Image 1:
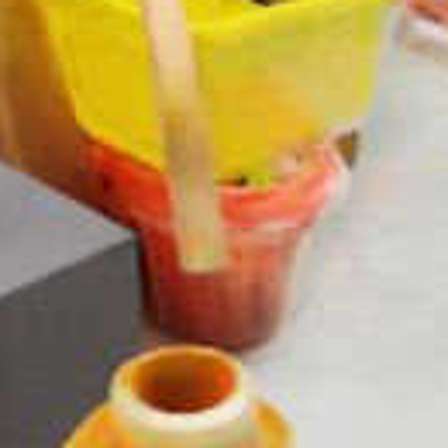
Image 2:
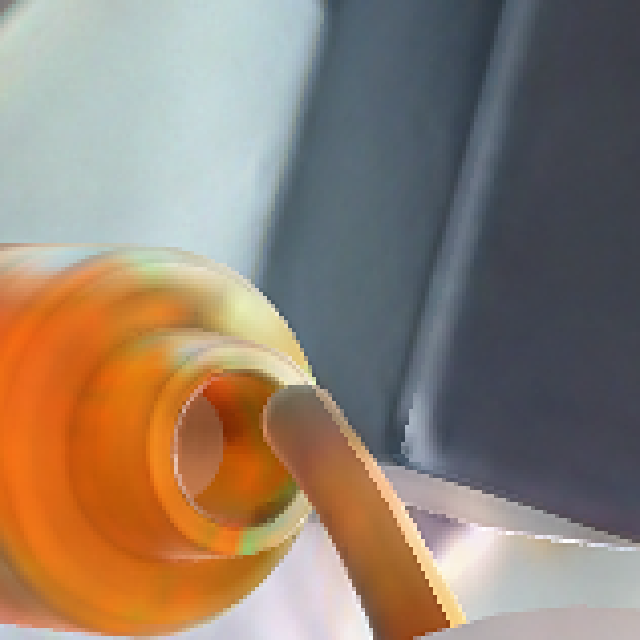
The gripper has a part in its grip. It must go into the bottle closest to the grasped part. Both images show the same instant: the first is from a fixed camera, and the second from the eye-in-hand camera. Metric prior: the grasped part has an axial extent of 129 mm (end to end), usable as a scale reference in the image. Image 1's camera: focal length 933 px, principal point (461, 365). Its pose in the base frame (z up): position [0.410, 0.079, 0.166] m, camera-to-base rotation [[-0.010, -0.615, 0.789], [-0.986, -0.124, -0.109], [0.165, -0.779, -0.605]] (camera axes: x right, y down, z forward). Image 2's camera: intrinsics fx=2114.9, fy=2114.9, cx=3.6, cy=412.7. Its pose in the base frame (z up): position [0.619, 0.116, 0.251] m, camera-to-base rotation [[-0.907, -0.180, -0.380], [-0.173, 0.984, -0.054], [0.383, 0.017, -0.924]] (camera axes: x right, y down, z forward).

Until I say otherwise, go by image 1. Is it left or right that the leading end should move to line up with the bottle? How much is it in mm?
3 mm left

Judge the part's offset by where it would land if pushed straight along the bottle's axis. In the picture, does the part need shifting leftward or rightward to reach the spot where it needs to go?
It needs shifting leftward.

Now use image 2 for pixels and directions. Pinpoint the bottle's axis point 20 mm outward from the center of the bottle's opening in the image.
(353, 456)

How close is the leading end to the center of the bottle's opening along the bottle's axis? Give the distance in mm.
18 mm

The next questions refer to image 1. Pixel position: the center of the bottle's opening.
(184, 383)

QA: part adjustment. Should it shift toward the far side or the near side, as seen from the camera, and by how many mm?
Near side, 4 mm

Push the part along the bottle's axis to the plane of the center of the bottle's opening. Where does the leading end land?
(207, 366)

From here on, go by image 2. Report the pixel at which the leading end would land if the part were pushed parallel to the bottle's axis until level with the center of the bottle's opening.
(205, 414)

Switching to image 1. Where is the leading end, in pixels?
(207, 272)

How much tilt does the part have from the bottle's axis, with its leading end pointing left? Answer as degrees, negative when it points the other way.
-14

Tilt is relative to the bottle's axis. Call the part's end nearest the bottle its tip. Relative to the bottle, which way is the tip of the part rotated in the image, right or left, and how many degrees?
Right, 14 degrees

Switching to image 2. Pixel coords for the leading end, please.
(299, 417)

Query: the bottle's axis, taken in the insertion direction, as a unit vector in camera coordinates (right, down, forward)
[-0.38, -0.02, 0.92]

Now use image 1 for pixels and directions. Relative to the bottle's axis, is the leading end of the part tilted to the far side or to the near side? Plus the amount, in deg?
22° to the near side

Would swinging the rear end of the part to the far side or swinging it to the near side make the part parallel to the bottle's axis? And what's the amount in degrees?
22° to the near side

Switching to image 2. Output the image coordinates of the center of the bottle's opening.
(242, 448)
